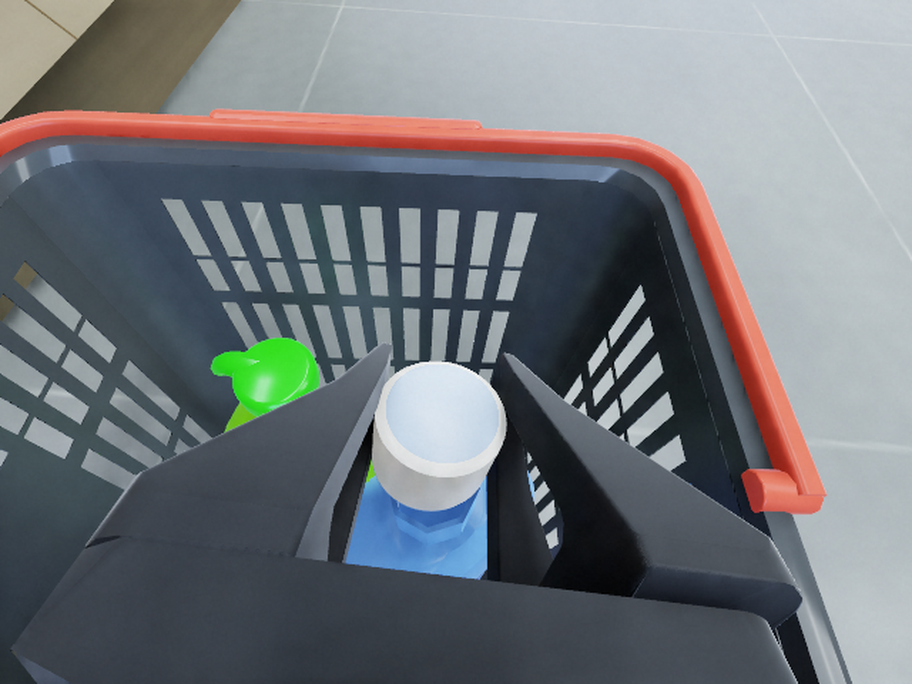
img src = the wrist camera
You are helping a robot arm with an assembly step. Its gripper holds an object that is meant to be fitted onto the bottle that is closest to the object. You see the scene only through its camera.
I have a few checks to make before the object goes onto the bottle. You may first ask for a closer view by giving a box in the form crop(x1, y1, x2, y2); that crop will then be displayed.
crop(280, 340, 530, 590)
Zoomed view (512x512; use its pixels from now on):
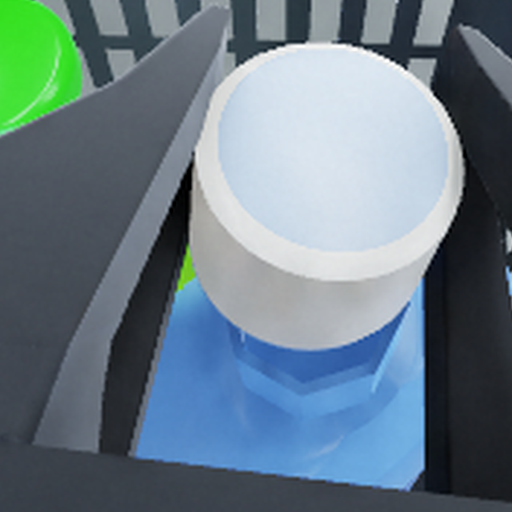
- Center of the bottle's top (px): [314, 293]
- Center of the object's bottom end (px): [308, 233]
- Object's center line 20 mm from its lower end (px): [332, 150]
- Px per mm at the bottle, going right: 7.9
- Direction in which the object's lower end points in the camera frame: [-0.18, 0.64, 0.75]
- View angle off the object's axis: 27 degrees
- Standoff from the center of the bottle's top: 5.2 mm
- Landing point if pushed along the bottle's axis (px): [308, 247]
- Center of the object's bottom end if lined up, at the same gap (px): [313, 281]
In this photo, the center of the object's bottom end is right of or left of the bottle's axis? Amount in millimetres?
Left, 0.6 mm
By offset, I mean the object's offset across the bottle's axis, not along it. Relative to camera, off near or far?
Far
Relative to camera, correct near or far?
Near
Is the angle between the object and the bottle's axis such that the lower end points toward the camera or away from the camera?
Toward
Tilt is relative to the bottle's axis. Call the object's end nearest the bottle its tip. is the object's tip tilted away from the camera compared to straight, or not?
no
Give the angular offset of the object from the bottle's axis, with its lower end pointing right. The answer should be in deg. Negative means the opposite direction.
-8
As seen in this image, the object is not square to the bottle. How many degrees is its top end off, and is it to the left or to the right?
8 degrees, to the right
